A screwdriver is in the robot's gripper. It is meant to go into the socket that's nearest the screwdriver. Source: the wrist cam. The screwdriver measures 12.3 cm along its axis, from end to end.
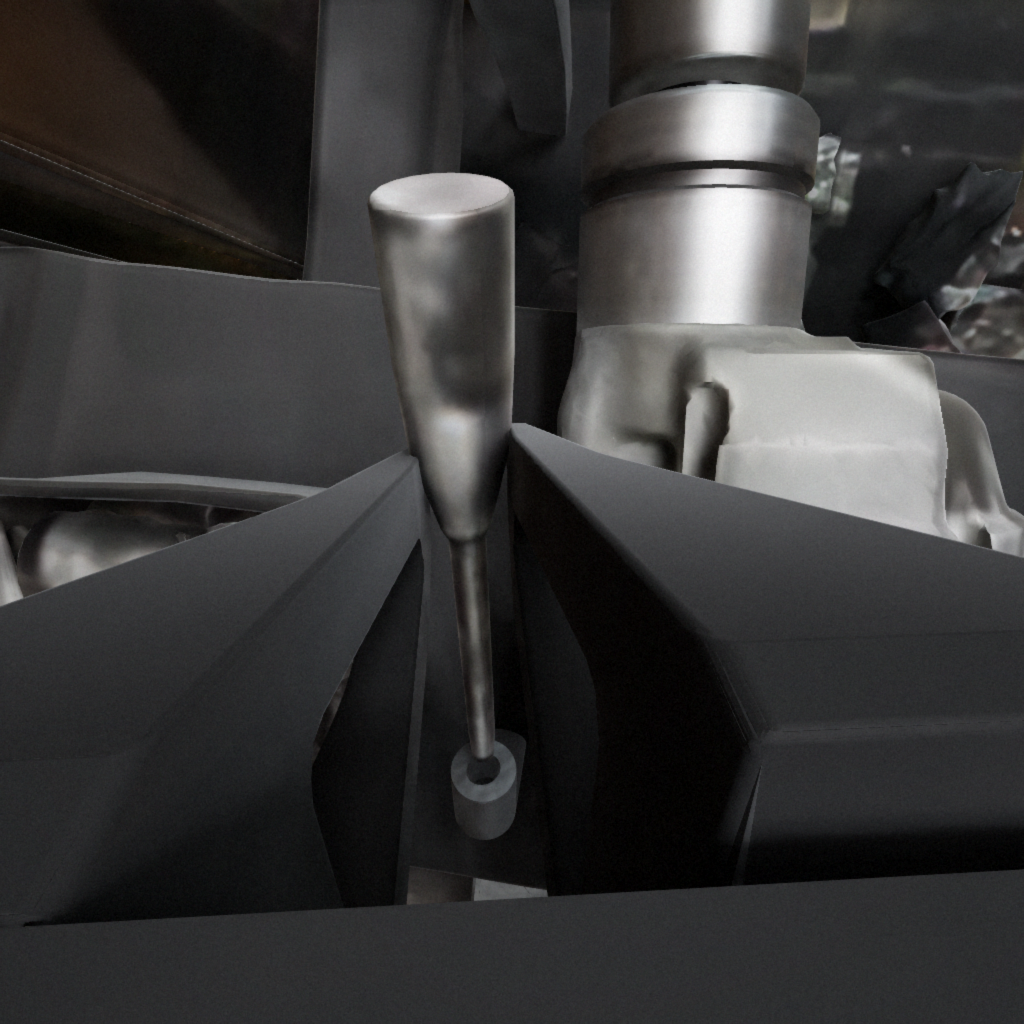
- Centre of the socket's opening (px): (483, 769)
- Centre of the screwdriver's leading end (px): (483, 753)
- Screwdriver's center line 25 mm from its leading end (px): (479, 698)
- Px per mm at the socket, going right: 4.4
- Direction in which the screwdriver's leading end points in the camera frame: [0.00, 0.71, 0.70]
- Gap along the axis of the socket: 1.3 mm
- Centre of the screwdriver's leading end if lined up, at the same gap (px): (483, 766)
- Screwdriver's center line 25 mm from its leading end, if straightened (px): (480, 693)

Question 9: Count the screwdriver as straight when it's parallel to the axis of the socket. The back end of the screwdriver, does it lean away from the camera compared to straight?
No

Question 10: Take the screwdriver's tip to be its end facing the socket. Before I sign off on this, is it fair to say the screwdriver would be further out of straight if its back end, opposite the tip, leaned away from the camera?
No

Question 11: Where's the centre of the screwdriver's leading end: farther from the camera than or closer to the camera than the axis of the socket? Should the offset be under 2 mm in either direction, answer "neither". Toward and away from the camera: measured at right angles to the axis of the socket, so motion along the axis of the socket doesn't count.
Farther

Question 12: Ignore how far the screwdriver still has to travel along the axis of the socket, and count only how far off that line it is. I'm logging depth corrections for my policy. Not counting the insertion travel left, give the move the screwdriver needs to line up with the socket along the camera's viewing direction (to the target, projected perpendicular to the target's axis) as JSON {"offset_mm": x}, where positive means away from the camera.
{"offset_mm": -3.0}

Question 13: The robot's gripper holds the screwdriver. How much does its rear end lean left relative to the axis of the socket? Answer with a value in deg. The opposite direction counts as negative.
1

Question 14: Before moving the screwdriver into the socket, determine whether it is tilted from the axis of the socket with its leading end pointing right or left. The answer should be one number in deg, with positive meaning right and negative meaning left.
1
